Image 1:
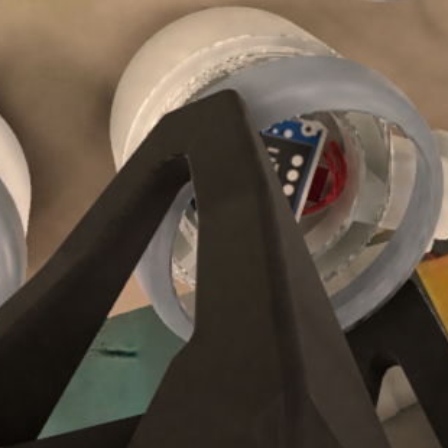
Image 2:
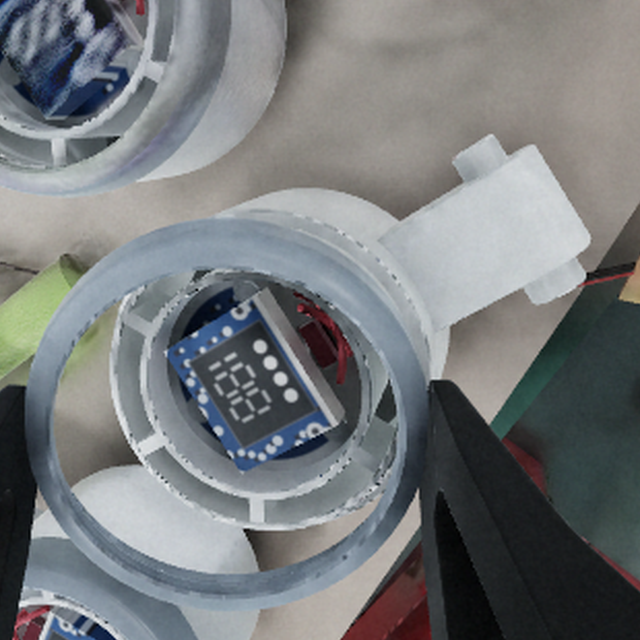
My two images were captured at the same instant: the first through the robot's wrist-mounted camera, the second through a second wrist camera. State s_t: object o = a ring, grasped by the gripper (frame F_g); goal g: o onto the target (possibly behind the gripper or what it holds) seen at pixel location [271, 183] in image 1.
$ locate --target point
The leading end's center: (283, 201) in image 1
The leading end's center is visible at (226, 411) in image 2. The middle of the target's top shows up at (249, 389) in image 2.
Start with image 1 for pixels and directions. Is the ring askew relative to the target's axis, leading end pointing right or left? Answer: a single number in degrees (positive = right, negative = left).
-9.0
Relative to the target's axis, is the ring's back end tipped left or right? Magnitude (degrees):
9.0 degrees right
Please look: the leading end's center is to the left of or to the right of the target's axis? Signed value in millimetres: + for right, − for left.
0
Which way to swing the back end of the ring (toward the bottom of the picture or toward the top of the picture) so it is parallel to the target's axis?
Up
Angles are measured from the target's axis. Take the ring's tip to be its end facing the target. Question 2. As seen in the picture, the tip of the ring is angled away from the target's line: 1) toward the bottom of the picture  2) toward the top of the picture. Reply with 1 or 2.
2
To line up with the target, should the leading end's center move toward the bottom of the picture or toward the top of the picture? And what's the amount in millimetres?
0 mm
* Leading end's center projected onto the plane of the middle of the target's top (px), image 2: (246, 389)
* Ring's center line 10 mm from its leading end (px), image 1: (305, 232)
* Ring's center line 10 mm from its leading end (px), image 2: (223, 438)
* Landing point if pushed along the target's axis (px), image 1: (270, 182)
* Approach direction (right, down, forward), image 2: [0.34, -0.24, 0.91]
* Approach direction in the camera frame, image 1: [-0.24, -0.20, 0.95]
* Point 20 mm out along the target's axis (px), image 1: (297, 221)
